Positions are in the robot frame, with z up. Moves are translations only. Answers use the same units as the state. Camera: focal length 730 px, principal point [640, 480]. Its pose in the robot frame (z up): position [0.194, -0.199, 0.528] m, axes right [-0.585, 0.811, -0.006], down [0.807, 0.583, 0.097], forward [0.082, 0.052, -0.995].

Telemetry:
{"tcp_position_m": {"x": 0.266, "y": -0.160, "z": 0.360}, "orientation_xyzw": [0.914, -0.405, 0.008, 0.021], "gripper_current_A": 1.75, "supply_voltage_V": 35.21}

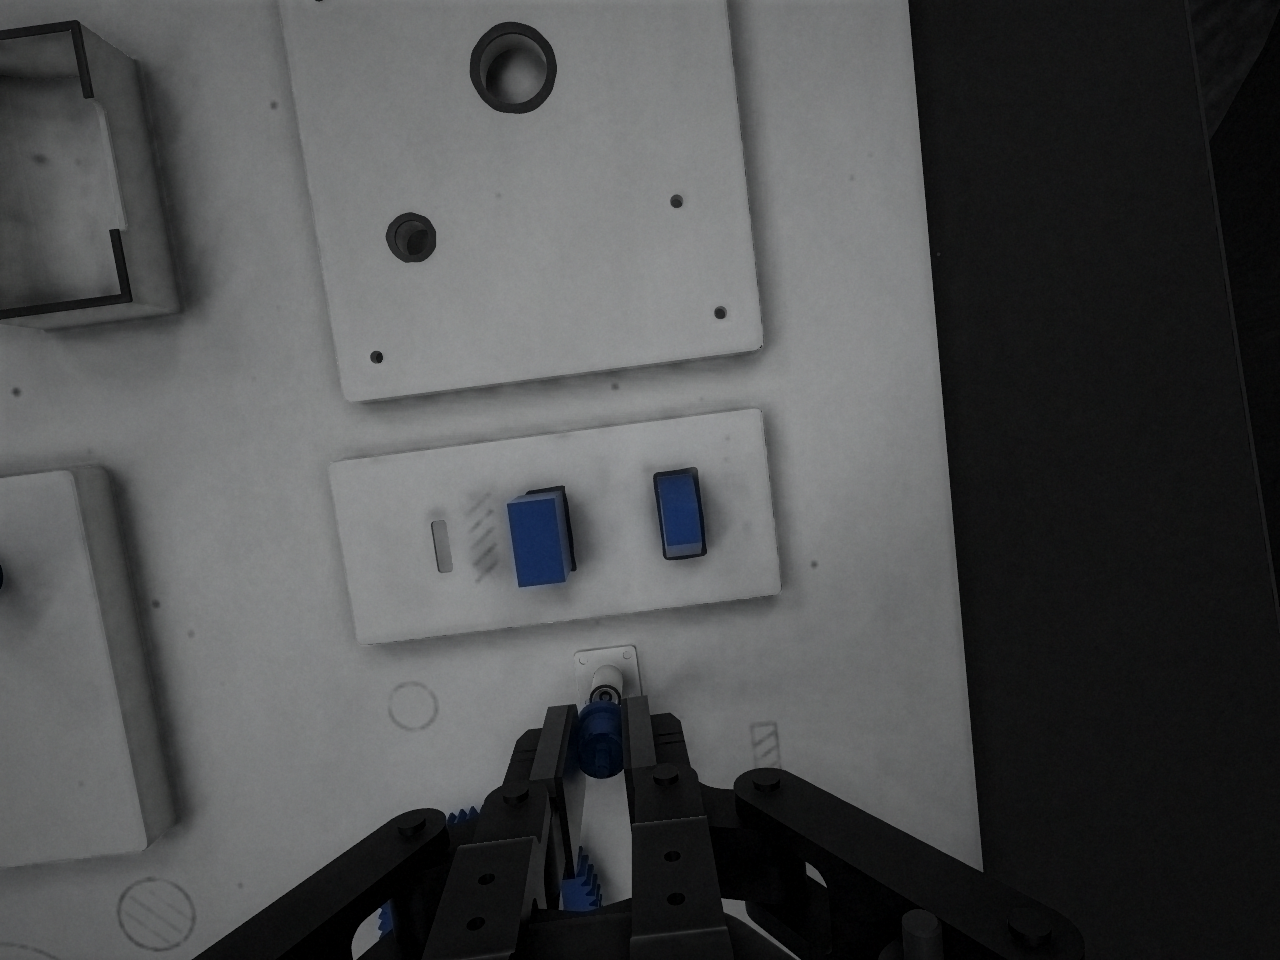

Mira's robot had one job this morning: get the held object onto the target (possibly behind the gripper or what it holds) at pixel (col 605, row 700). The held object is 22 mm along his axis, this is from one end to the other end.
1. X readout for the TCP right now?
0.266
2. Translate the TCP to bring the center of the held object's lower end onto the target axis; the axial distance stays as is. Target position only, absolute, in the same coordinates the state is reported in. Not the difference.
{"x": 0.262, "y": -0.162, "z": 0.360}
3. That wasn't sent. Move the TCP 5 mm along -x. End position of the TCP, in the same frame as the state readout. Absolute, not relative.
{"x": 0.261, "y": -0.160, "z": 0.360}
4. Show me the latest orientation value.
[0.914, -0.405, 0.008, 0.021]
